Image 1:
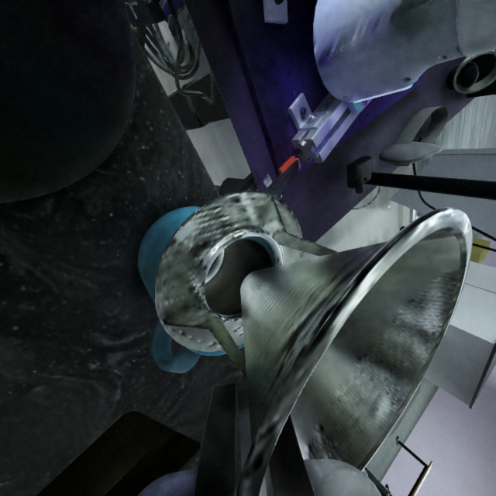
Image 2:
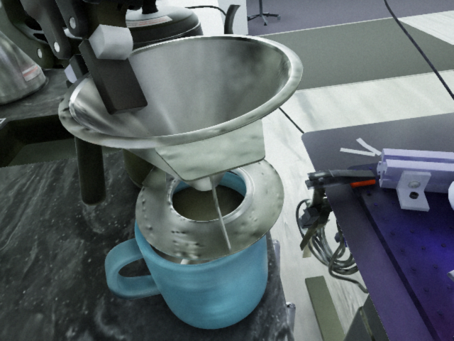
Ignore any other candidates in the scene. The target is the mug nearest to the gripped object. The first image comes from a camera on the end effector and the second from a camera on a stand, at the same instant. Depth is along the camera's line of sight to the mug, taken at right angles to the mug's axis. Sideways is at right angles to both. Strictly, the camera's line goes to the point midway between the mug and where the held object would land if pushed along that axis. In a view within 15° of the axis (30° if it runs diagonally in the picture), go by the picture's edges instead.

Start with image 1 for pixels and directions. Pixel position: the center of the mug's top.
(239, 297)
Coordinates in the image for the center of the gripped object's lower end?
(242, 276)
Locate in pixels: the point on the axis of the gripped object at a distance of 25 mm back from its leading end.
(269, 297)
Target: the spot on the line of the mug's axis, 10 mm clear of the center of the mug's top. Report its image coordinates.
(248, 305)
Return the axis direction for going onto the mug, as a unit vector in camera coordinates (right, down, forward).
[-0.56, -0.30, 0.77]
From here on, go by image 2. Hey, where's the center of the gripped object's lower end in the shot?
(209, 193)
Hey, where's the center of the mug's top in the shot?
(198, 210)
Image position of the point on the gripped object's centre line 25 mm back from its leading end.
(202, 165)
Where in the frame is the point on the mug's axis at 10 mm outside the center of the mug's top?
(195, 200)
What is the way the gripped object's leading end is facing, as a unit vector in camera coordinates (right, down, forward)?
[0.12, 0.74, 0.67]
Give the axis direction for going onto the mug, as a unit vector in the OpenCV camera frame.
[0.11, 0.75, 0.65]
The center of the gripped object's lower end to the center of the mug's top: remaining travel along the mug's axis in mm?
1.9 mm
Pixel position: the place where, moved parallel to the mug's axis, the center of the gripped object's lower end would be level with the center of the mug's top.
(209, 195)
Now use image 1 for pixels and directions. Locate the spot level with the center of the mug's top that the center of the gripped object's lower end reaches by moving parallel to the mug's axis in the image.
(240, 275)
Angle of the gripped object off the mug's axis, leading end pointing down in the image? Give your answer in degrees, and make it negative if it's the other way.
-0.8
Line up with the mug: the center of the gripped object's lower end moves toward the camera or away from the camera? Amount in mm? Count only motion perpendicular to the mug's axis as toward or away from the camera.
10.1 mm away
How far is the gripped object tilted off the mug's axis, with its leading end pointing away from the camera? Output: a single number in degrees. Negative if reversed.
-1.0
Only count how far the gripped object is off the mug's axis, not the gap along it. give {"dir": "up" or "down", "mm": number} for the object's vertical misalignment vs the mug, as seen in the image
{"dir": "up", "mm": 10.4}
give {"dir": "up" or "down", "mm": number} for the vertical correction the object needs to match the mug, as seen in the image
{"dir": "down", "mm": 10.4}
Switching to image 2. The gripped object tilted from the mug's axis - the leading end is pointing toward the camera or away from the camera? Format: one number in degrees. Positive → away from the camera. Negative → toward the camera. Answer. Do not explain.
+1.1
